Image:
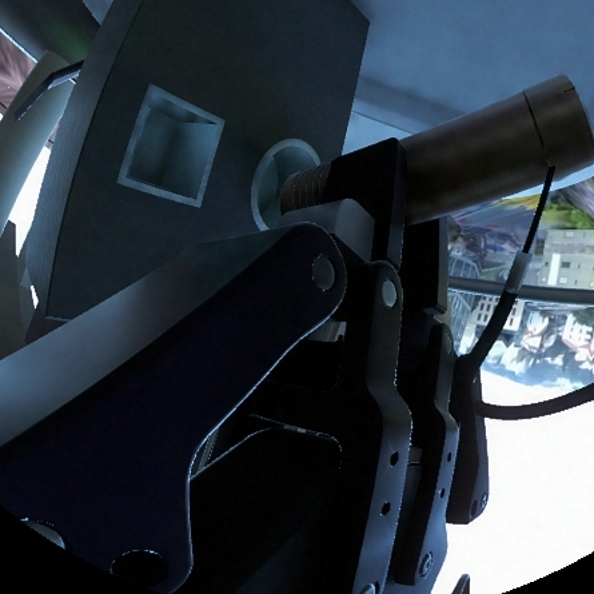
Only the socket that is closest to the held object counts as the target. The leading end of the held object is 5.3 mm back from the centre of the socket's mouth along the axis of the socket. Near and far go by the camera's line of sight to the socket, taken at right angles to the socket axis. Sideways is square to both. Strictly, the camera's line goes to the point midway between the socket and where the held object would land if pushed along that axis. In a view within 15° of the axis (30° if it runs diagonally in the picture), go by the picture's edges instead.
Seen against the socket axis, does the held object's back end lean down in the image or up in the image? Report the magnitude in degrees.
22° up
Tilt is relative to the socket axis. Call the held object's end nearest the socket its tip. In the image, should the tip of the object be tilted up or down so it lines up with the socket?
up
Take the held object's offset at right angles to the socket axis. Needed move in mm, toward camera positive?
4.0 mm
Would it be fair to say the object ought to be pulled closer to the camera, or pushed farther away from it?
pulled
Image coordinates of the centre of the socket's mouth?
(291, 190)
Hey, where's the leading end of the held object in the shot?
(306, 211)
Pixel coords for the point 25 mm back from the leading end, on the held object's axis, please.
(368, 194)
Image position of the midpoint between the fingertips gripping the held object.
(392, 184)
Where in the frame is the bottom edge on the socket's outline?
(281, 234)
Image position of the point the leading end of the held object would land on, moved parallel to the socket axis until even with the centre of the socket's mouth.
(295, 208)
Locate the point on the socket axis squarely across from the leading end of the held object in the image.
(302, 193)
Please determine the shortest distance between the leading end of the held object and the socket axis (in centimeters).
0.71
